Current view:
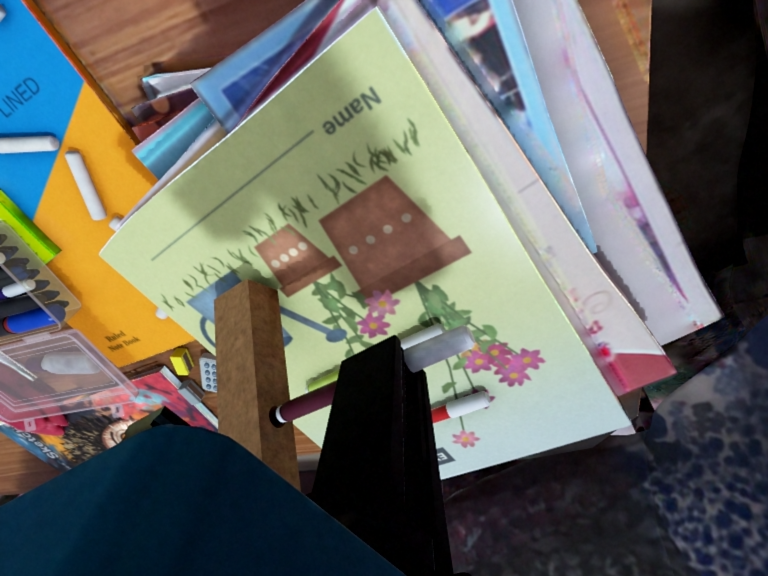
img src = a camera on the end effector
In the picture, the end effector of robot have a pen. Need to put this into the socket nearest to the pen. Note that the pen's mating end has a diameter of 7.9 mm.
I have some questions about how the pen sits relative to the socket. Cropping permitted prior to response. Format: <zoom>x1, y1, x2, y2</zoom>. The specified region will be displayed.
<zoom>240, 350, 340, 450</zoom>
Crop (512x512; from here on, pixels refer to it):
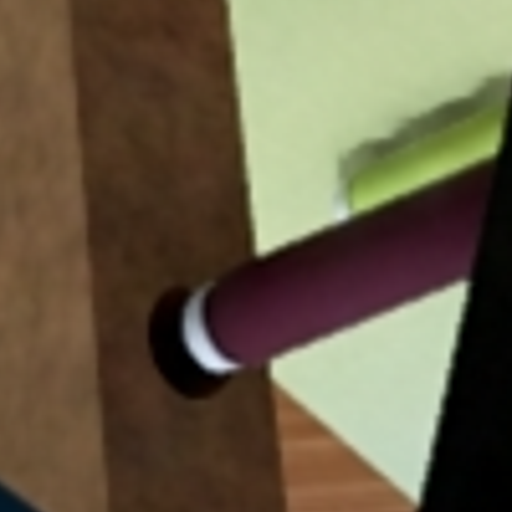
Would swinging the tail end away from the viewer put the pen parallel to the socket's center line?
No
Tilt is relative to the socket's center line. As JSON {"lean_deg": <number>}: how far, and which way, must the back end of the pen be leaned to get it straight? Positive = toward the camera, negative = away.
{"lean_deg": 4}
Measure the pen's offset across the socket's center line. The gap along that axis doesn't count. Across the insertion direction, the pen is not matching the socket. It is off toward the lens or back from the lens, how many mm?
Toward the lens, 1.7 mm.
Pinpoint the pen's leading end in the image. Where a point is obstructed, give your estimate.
(199, 335)
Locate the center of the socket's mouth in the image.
(192, 341)
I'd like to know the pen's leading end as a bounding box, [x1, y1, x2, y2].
[170, 295, 227, 375]
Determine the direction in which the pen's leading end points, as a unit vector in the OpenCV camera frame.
[-0.84, 0.42, 0.35]
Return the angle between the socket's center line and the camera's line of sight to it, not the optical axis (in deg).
46°
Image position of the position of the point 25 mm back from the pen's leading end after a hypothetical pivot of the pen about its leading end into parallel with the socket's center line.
(435, 235)
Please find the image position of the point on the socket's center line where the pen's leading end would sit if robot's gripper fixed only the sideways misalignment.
(214, 331)
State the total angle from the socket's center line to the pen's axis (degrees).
4°
